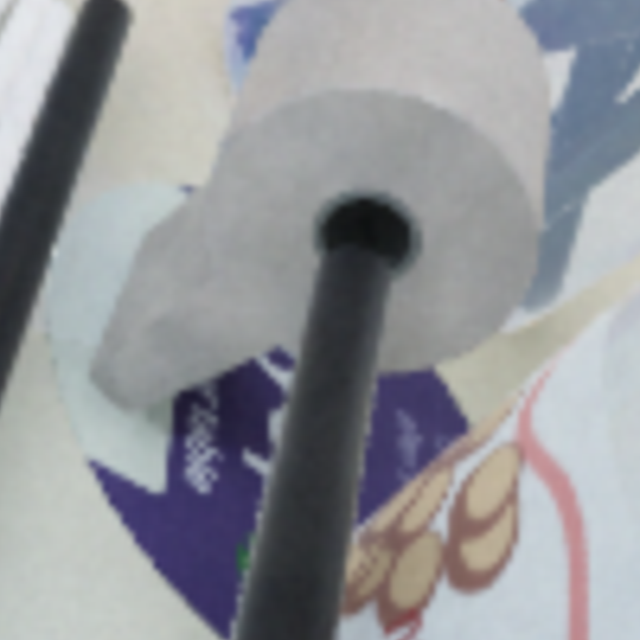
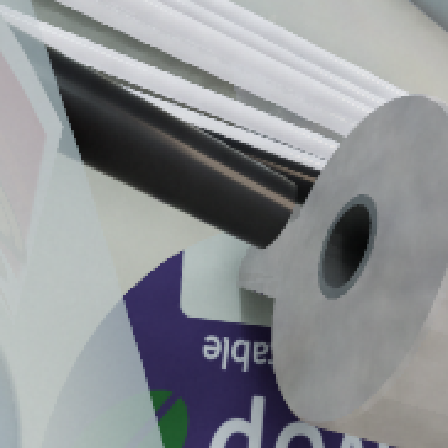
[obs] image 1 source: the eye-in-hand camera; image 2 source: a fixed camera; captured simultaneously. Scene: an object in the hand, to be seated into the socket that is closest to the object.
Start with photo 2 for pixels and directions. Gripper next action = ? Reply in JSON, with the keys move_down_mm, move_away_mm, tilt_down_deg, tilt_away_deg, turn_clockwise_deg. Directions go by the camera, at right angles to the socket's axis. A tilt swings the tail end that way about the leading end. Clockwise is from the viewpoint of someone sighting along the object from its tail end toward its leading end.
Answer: {"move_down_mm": 0.5, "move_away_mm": -0.5, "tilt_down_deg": 6, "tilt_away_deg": 5, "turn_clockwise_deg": 0}
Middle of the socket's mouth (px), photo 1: (366, 237)
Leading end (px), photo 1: (352, 279)
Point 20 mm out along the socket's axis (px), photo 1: (350, 308)
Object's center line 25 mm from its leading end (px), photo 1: (337, 357)
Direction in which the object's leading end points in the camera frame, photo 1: [0.17, -0.43, 0.88]
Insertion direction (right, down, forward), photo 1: [0.21, -0.54, 0.82]
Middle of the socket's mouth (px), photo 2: (345, 245)
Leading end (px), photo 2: (274, 214)
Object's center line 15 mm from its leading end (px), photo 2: (186, 168)
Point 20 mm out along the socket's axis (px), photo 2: (229, 200)
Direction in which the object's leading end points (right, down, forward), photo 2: [0.81, 0.45, 0.38]
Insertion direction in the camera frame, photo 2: [0.88, 0.37, 0.31]
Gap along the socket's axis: 12.6 mm
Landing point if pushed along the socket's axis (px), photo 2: (345, 242)
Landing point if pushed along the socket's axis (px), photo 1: (362, 236)
